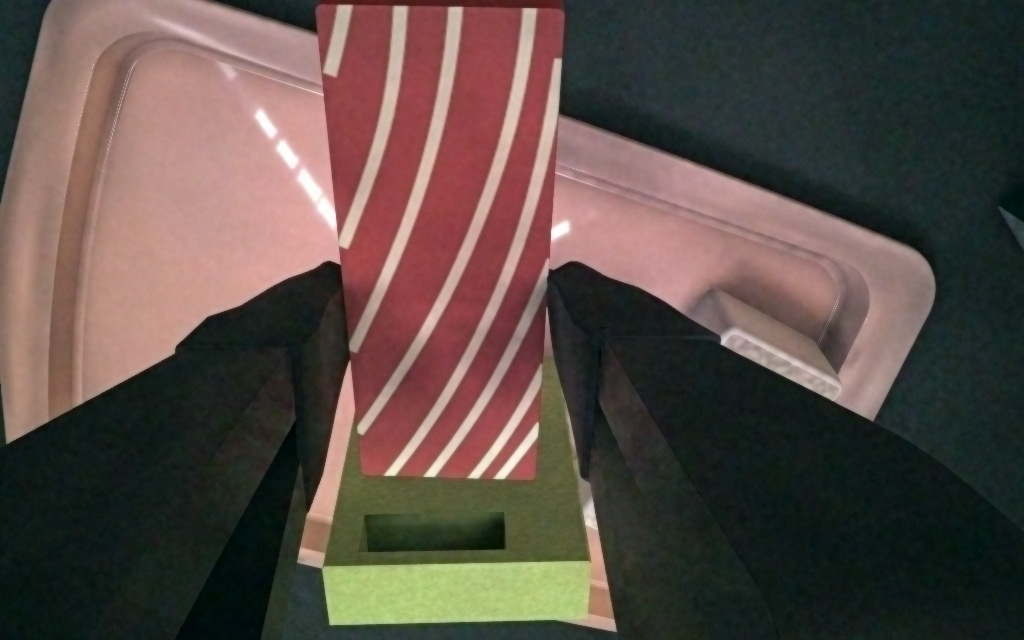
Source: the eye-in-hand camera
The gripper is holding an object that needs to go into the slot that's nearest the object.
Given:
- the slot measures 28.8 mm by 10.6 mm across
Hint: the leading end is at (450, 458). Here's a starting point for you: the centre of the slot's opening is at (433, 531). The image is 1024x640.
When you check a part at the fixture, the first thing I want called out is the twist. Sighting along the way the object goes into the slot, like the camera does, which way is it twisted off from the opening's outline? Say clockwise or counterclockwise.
clockwise

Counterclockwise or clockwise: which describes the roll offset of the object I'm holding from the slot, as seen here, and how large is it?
Clockwise, 2°.

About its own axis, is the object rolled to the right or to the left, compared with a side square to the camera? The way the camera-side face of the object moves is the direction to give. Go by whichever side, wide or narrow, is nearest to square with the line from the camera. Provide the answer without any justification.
left

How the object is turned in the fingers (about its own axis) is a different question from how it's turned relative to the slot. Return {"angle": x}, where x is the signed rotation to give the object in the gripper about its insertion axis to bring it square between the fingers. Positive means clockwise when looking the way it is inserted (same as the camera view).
{"angle": -2}

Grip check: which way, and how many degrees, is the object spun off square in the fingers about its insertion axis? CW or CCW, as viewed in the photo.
CW 2°

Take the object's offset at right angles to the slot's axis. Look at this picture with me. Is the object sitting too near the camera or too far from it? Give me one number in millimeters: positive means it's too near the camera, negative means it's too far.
+18.9 mm

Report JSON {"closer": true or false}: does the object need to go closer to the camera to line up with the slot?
{"closer": false}

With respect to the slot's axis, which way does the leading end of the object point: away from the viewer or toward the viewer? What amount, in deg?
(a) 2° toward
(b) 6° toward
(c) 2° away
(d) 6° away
d

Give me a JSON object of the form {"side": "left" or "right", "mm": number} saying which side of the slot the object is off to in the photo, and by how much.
{"side": "right", "mm": 3.5}

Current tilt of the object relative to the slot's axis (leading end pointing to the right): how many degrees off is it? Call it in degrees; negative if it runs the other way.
-1

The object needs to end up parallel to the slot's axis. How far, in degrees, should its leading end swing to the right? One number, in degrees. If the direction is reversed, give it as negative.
1

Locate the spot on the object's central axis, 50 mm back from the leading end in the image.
(446, 177)

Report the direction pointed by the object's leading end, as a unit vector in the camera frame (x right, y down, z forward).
[-0.03, 0.81, 0.58]

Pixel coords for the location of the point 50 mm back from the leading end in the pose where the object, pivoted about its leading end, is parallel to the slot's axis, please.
(441, 161)

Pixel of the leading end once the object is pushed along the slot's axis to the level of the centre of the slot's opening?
(454, 604)

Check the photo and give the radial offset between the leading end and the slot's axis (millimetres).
19.2 mm
